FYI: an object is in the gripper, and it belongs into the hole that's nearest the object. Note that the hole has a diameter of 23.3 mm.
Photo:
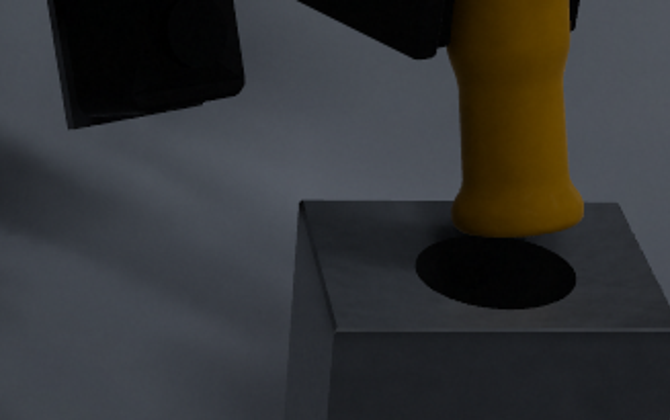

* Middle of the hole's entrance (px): (495, 271)
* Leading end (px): (518, 225)
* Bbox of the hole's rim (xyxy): [415, 235, 576, 309]
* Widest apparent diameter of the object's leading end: 132 px
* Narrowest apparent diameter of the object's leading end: 28 px
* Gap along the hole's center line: 5 mm
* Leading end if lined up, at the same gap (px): (498, 242)
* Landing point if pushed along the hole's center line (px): (515, 254)
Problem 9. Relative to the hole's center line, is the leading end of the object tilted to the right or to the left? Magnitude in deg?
Right, 9°
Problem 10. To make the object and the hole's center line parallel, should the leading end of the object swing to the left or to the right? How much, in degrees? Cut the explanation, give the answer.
Left, 9°
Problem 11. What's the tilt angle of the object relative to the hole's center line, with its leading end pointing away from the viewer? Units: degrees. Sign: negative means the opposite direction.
-13
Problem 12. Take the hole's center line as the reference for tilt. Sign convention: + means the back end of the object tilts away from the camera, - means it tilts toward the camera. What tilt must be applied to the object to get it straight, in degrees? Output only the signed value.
-13
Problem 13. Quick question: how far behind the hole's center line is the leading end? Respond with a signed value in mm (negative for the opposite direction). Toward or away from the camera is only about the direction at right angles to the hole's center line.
6
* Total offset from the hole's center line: 7 mm
